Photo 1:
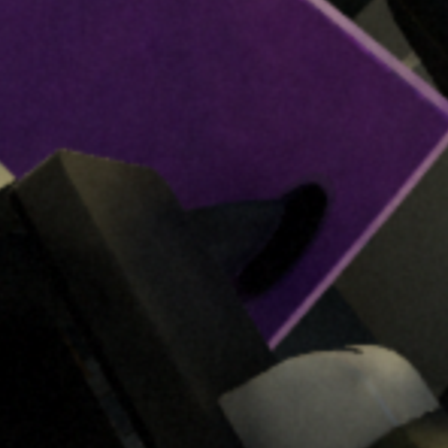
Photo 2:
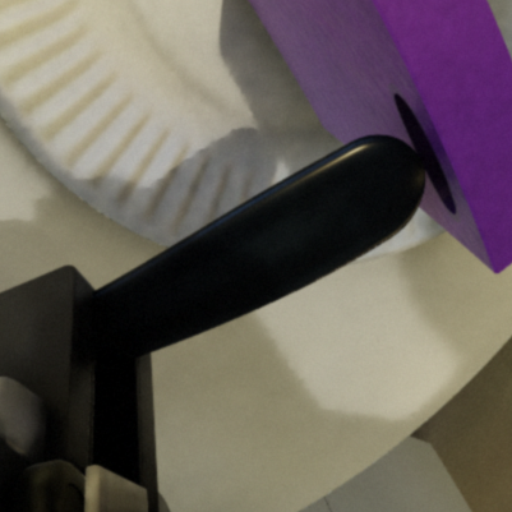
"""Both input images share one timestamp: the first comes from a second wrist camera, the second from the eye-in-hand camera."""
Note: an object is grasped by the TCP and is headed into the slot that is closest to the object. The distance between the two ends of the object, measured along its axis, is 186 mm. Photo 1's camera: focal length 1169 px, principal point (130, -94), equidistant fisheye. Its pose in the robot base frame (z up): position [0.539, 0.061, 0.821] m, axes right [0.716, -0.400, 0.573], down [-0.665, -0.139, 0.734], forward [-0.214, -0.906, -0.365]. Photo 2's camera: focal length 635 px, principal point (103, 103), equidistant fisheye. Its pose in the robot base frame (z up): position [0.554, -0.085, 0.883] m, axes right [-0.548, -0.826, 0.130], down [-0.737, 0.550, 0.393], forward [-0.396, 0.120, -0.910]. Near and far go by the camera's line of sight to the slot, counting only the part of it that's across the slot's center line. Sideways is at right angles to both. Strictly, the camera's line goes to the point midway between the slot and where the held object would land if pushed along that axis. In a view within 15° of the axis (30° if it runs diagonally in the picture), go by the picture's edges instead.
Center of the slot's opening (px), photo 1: (269, 247)
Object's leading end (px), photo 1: (256, 245)
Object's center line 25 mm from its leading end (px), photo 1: (199, 257)
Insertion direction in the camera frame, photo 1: [0.40, 0.14, 0.91]
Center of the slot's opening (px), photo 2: (427, 156)
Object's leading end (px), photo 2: (420, 161)
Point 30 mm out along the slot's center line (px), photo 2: (274, 261)
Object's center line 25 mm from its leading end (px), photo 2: (290, 238)
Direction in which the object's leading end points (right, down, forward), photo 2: [0.85, -0.50, -0.16]
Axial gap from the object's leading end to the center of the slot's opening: 1 mm
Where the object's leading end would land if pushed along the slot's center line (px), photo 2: (424, 158)
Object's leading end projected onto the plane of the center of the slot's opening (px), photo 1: (258, 245)
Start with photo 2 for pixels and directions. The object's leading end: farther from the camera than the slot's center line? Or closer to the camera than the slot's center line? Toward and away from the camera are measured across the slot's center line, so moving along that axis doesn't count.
Farther
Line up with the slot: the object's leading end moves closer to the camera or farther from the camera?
Closer
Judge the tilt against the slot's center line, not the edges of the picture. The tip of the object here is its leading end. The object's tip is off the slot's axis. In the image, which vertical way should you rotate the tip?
Up
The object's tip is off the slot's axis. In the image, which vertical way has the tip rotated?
Down
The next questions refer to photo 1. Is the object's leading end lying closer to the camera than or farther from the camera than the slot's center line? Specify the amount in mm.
2 mm farther
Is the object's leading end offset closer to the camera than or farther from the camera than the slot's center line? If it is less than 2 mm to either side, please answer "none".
none
